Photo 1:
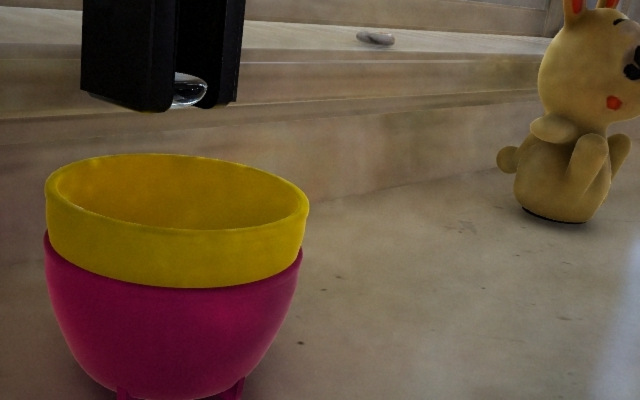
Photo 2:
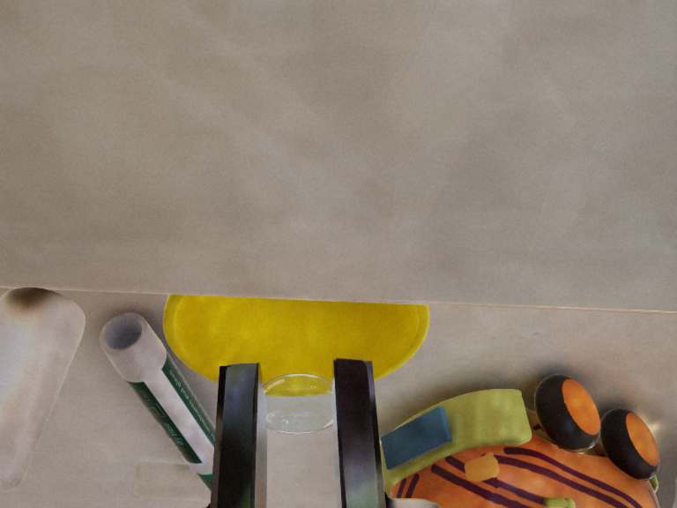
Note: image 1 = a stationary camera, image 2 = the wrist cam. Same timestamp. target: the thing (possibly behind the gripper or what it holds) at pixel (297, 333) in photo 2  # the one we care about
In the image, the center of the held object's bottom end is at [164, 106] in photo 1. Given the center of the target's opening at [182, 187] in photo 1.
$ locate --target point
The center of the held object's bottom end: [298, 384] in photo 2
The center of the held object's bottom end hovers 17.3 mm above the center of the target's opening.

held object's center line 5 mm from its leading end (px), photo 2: [298, 406]
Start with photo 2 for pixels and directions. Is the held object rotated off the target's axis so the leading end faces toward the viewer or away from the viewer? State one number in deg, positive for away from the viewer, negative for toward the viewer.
1
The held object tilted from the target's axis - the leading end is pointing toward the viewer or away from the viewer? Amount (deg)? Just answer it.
away, 1°
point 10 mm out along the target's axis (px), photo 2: [298, 372]
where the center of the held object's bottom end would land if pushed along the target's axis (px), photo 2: [297, 313]
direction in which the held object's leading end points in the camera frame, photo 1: [-0.11, 0.95, 0.28]
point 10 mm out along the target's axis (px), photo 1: [185, 145]
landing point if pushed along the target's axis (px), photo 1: [159, 178]
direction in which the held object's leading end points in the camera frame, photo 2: [-0.05, -0.76, 0.65]
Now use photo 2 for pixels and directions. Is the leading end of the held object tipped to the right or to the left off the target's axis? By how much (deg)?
0°
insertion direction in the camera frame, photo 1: [-0.13, 0.95, 0.29]
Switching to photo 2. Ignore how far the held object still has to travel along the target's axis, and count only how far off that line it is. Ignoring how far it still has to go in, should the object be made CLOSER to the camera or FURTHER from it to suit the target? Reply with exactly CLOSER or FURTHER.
FURTHER
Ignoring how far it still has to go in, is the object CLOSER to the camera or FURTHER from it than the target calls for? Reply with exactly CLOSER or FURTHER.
CLOSER
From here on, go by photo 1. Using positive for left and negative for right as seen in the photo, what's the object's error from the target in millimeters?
+5.2 mm
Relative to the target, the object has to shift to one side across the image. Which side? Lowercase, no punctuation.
right
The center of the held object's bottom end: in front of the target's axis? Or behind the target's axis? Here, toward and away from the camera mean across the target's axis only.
behind
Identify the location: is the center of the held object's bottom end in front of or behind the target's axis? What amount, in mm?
behind, 5.5 mm
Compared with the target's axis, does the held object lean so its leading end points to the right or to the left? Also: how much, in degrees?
right, 1°
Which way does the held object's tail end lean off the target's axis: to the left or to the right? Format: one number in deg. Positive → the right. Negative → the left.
-1
